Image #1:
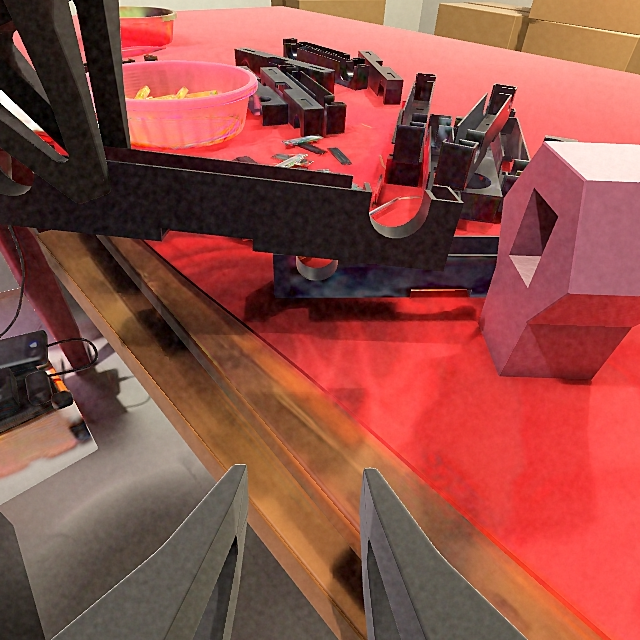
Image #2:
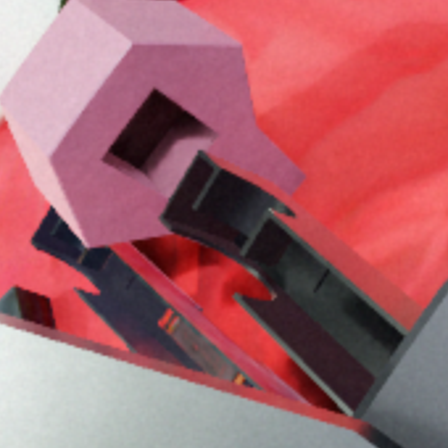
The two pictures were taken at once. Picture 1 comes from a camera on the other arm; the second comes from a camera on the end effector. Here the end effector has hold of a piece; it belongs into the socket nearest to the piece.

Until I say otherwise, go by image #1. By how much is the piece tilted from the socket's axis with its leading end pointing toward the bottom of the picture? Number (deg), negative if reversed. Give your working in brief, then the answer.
Leading end at (446, 228)
50 mm back along its center line: (326, 215)
If it were straight, that would be at (325, 224)
The difference has a component of 8.9 px toward the top of the picture
At about 2.51 px/mm, that's 8.9 / 2.51 = 3.5 mm
Its rear end leans asin(3.5 / 50) = 4° that way, so its leading end points toward the bottom of the picture
Answer: 4
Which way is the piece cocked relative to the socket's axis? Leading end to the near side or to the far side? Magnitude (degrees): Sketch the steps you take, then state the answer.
If it were straight, the piece would be seen about 74° from end-on
It's seen about 72° from end-on
Its rear end leans 74 - 72 = 2° to the near side, so its leading end points to the far side
Answer: Far side, 2°
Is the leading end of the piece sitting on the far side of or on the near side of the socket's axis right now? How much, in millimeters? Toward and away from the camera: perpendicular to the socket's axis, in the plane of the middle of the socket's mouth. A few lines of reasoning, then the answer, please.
Image #1: leading end at (446, 228), socket at (530, 238)
Image #2: leading end at (216, 199), socket at (162, 146)
Let g be the gap along the axis, d the offset away from image #1's camera, and s the offset downward in image #1
s ≈ -2.4 mm
In image #1 it looks 32.0 mm out along the axis: 0.9 g + 0.43 d = 32.0
In image #2 it looks 0.8 mm across the axis (down is positive): 0.81 d - 0.58 s = 0.8
Solving: g = 35.9 mm, d = -0.7 mm
Answer: Near side, 0.7 mm
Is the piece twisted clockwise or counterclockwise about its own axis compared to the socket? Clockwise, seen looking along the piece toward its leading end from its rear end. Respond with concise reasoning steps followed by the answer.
Across its leading end, its midline runs from (437, 260) to (456, 194)
Matched to the socket, that would run from (436, 258) to (457, 196)
So it's rolled about 8° counterclockwise
Answer: Counterclockwise
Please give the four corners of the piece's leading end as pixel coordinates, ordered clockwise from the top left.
(449, 186), (463, 203), (443, 271), (431, 250)
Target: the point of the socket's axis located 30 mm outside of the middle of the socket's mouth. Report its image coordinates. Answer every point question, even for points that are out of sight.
(459, 235)
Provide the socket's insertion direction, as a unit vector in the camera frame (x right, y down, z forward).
[1.00, 0.04, 0.01]
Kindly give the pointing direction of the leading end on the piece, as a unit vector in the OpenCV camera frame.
[0.99, 0.10, 0.07]
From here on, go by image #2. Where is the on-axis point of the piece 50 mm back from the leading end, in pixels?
(317, 292)
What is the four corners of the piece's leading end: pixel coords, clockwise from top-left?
(199, 148), (272, 182), (232, 245), (157, 219)
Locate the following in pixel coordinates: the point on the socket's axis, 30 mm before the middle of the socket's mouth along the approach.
(212, 191)
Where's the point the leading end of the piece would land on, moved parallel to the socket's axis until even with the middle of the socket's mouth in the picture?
(156, 144)
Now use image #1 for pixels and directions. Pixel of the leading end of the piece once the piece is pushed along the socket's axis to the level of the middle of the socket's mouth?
(532, 232)
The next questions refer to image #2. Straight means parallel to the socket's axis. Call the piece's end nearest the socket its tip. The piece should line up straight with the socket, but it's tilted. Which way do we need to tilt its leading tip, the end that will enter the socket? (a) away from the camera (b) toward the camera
b
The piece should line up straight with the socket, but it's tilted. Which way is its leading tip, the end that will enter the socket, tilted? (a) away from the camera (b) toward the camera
a
